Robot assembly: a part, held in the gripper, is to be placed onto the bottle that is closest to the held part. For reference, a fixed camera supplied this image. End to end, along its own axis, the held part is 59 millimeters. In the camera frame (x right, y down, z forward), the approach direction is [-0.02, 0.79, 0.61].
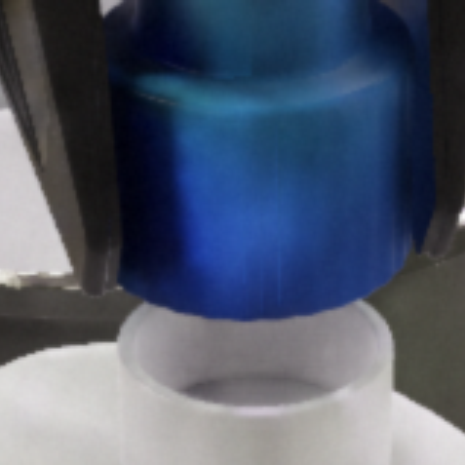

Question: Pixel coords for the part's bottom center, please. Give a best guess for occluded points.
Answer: (252, 246)
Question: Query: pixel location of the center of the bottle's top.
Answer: (255, 340)
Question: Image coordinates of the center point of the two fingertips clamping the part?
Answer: (286, 247)
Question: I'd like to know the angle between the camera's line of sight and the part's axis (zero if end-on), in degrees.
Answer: 62°
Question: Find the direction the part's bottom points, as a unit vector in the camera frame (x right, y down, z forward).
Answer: [-0.02, 0.80, 0.60]
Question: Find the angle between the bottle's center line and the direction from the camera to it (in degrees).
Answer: 59°
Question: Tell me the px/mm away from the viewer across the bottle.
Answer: 5.4
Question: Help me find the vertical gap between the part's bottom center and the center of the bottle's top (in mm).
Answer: 7.4 mm
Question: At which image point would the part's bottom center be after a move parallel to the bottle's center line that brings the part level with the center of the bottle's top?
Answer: (252, 313)
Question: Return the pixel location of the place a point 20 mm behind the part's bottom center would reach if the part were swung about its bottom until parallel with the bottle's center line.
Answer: (251, 51)
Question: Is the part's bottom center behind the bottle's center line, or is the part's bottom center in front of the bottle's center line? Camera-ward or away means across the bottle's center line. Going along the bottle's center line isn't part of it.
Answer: behind
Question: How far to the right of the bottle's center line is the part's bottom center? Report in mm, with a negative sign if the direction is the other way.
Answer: -0.2
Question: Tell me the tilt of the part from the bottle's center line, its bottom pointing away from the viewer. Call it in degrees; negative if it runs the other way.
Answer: 0
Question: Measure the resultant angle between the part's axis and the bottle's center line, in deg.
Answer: 1°
